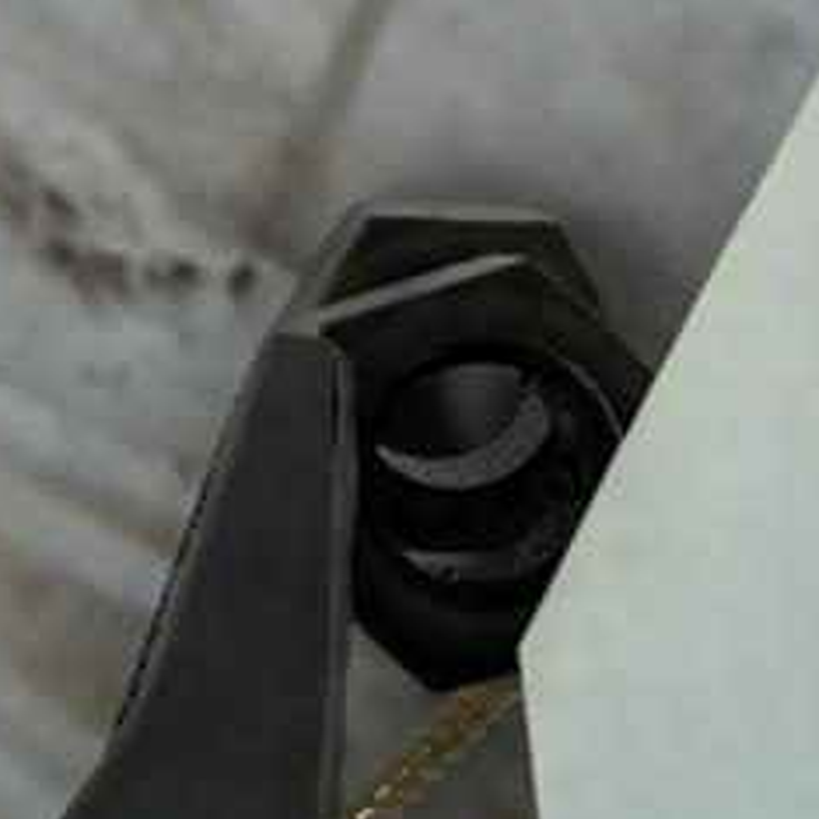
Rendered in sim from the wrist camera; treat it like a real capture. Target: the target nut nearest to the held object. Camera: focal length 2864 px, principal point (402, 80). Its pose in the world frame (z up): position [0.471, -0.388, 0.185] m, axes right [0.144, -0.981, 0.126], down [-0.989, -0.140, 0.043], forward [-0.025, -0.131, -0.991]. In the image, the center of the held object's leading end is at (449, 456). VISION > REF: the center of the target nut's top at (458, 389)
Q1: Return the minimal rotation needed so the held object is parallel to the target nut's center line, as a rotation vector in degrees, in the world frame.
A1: [-1, -5, 0]
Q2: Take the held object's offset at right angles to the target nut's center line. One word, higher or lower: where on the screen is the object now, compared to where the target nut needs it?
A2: lower
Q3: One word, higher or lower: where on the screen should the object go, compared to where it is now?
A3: higher
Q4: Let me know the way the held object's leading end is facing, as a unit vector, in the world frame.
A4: [-0.08, 0.01, -1.00]
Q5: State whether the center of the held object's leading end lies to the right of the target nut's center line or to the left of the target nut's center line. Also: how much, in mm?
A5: 2.1 mm left
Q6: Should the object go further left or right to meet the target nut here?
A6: right
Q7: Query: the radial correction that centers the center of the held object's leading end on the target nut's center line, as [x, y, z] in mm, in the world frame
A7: [2.5, -1.7, 0.0]
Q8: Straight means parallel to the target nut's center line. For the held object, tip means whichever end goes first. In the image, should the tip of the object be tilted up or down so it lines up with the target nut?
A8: up
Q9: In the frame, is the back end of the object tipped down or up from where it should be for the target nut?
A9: up
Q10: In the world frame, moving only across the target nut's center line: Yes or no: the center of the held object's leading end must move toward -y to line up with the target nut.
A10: yes
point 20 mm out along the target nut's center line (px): (512, 444)
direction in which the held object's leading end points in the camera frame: [-0.15, 0.04, 0.99]
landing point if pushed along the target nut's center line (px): (424, 426)
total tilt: 5°
